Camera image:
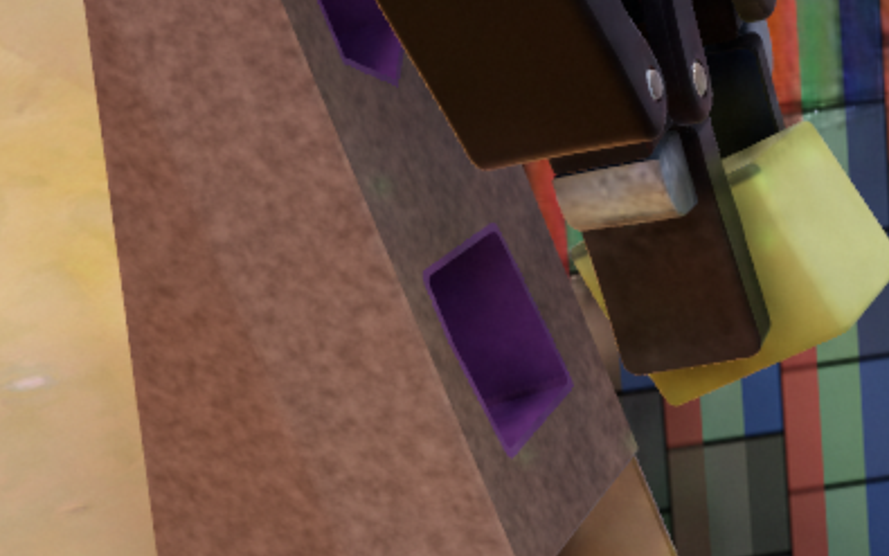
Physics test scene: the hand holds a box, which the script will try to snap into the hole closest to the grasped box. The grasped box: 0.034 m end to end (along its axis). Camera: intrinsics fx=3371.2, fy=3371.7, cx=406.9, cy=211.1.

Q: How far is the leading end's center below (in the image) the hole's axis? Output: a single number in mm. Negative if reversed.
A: 1.8

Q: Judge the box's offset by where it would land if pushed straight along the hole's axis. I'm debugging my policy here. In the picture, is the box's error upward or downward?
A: Downward

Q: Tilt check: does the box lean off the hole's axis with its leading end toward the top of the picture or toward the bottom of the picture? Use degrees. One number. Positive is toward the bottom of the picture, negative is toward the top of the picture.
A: 7.4

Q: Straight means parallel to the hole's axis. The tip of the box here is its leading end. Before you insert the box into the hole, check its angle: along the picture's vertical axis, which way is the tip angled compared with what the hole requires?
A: Down

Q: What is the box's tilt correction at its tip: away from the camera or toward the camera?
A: The tip needs 3.4° toward the camera.

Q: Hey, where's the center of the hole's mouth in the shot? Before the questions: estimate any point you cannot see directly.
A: (500, 332)

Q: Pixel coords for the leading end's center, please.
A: (645, 300)

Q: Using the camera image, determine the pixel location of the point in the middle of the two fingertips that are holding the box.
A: (731, 312)

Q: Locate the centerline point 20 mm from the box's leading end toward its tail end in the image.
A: (753, 250)

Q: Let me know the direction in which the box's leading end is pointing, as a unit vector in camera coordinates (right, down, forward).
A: [-0.79, 0.39, 0.48]

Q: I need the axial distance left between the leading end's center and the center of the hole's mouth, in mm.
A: 25.3 mm

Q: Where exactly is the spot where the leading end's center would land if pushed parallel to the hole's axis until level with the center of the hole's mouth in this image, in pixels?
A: (503, 343)

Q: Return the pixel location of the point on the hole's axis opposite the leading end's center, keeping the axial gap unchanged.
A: (641, 289)
